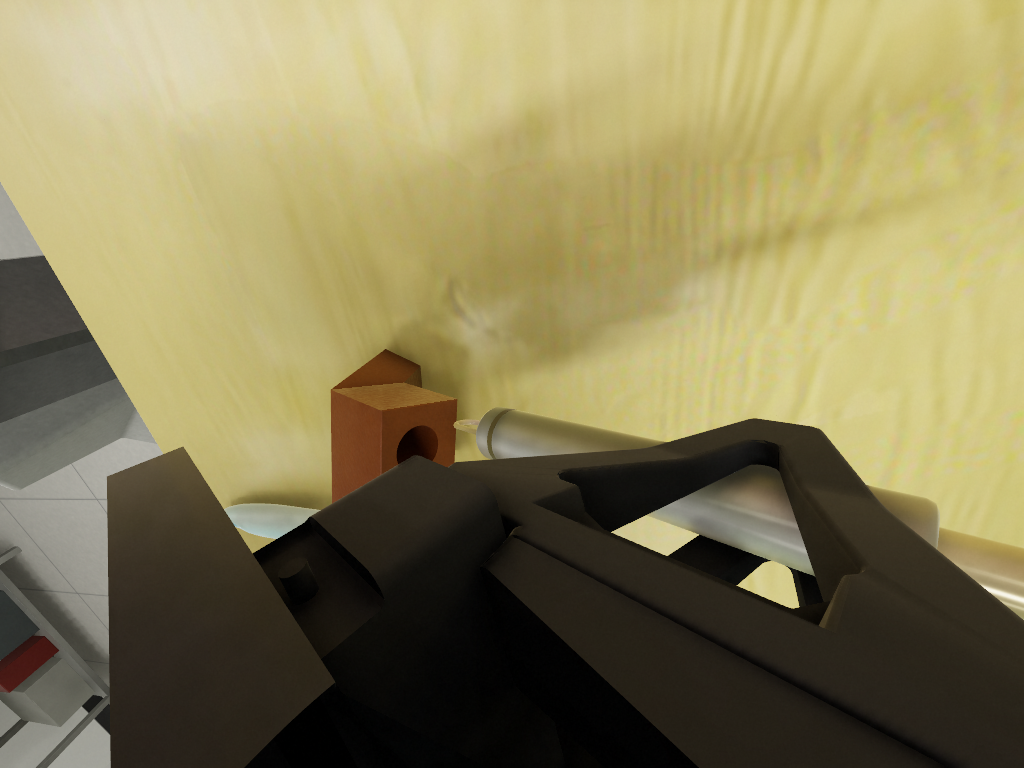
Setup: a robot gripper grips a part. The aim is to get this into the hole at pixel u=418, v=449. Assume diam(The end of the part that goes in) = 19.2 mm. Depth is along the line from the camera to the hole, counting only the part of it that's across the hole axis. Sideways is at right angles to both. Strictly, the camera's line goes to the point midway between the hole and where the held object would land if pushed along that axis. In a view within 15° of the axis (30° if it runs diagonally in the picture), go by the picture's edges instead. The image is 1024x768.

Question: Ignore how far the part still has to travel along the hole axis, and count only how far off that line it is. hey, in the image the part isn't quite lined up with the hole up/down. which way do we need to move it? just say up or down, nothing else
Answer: down
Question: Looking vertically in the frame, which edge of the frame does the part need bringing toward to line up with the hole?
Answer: The bottom edge
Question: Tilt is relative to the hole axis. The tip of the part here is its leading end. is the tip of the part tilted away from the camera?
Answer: yes
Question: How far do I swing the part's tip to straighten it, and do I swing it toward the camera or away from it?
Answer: 5°, toward the camera
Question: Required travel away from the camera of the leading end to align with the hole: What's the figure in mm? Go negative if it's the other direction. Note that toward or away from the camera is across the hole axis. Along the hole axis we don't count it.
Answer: -0.7
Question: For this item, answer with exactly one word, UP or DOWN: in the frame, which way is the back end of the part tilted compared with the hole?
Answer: UP
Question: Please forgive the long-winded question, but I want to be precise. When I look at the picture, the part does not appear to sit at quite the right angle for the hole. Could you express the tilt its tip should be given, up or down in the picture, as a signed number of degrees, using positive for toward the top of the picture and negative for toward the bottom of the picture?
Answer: +2°
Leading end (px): [459, 422]
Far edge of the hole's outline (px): [435, 455]
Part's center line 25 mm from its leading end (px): [502, 434]
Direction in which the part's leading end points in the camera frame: [-0.70, -0.11, 0.71]
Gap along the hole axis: 15.5 mm
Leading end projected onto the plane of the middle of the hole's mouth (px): [435, 413]
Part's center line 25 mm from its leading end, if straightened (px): [505, 438]
